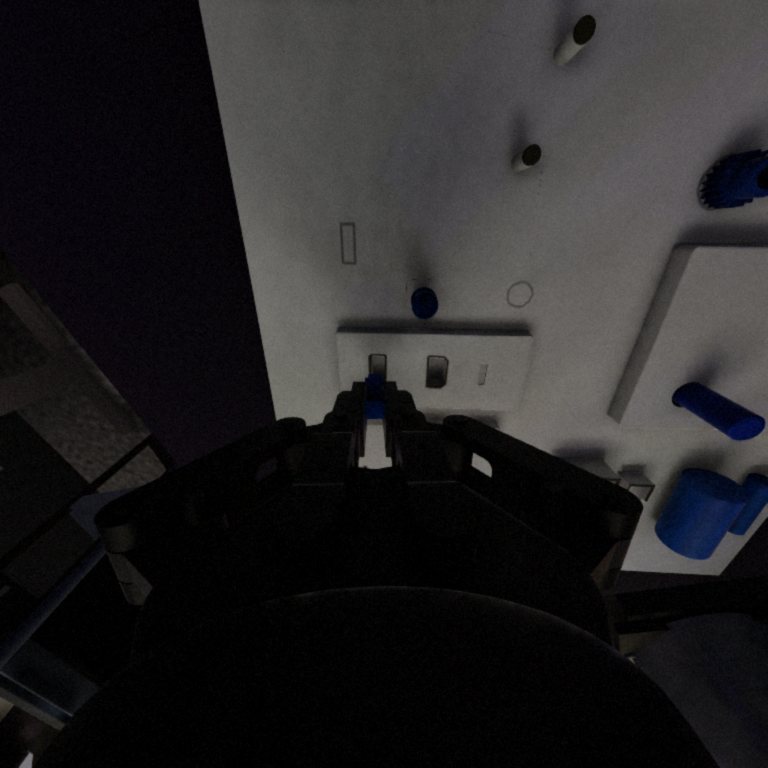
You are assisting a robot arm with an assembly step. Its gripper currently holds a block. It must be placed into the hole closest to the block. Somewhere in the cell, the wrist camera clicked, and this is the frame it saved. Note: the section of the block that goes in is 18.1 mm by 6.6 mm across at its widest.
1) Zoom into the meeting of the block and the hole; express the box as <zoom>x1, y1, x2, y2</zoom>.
<zoom>340, 330, 440, 430</zoom>
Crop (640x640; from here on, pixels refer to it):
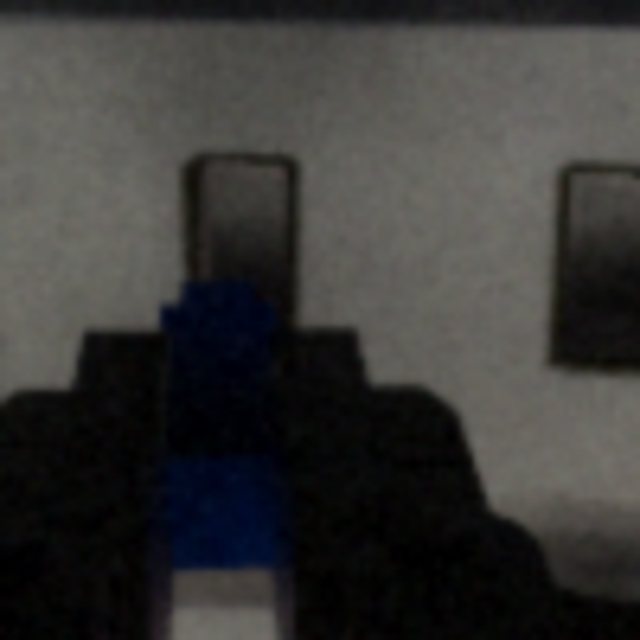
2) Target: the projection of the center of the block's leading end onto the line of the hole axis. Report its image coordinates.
(223, 373)
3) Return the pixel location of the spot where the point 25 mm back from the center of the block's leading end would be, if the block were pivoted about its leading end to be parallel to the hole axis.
(199, 527)
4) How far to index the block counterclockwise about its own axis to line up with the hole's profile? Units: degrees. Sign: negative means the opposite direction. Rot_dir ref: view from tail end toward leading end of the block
-3
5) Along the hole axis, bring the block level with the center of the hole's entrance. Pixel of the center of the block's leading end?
(243, 261)
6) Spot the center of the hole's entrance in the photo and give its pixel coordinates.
(242, 260)
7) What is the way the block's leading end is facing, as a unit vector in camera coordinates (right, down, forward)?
[-0.04, -0.39, 0.92]
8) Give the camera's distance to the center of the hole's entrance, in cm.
19.4 cm
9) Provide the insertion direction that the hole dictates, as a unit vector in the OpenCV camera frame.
[0.05, -0.45, 0.89]
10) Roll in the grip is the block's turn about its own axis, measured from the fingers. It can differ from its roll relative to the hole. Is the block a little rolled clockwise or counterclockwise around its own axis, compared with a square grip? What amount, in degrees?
Counterclockwise, 3 deg
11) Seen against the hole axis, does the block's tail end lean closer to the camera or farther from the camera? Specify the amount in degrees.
Closer, 5 deg
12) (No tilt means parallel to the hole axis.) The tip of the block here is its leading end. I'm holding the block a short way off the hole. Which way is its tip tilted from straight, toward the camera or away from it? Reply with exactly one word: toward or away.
away
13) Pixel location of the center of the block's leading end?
(224, 374)
